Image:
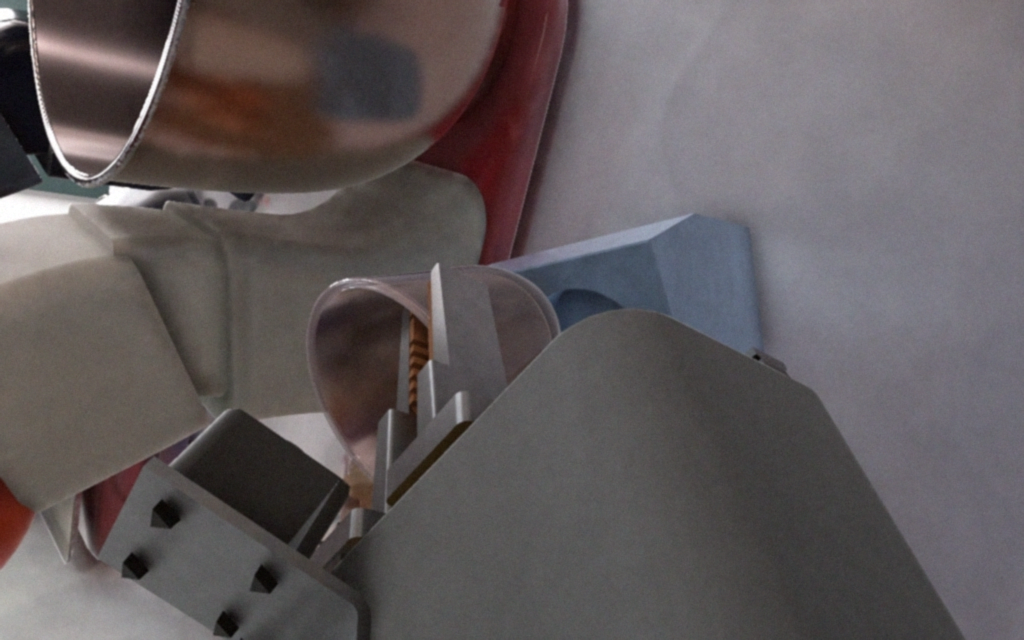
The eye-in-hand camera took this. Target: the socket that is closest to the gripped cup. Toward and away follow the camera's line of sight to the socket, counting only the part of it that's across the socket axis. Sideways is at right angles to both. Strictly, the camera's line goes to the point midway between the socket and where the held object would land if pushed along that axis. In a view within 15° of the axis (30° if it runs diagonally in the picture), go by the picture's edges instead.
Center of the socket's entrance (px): (587, 358)
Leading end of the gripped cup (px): (515, 324)
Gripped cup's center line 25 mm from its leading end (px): (470, 351)
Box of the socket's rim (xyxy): [528, 288, 656, 424]
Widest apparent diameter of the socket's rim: 148 px
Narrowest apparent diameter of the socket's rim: 113 px
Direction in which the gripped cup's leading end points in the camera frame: [0.60, -0.34, 0.73]
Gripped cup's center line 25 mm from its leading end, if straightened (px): (470, 351)
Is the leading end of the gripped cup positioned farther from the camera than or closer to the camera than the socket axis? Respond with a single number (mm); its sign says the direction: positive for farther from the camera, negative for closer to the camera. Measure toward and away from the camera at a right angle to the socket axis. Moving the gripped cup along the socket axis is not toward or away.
0.5
